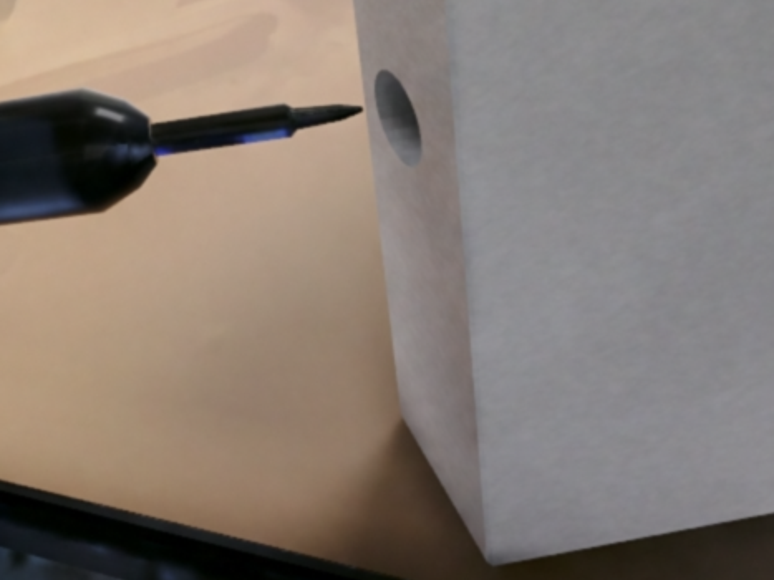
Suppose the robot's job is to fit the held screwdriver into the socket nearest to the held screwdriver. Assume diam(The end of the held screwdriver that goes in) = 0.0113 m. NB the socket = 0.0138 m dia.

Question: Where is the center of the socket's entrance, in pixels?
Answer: (396, 118)
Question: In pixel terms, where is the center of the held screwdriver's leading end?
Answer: (362, 109)
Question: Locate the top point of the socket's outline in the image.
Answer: (381, 69)
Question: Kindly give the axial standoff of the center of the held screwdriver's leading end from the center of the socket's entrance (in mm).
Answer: 4.4 mm
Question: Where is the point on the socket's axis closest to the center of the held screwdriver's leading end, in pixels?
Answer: (365, 125)
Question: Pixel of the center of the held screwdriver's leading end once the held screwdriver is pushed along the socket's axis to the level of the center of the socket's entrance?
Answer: (394, 101)
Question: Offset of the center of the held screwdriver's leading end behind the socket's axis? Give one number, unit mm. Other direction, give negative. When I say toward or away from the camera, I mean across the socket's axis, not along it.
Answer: -0.9
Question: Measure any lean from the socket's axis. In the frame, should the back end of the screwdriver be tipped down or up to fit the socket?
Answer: down
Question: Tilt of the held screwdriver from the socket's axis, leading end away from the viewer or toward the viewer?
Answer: Toward
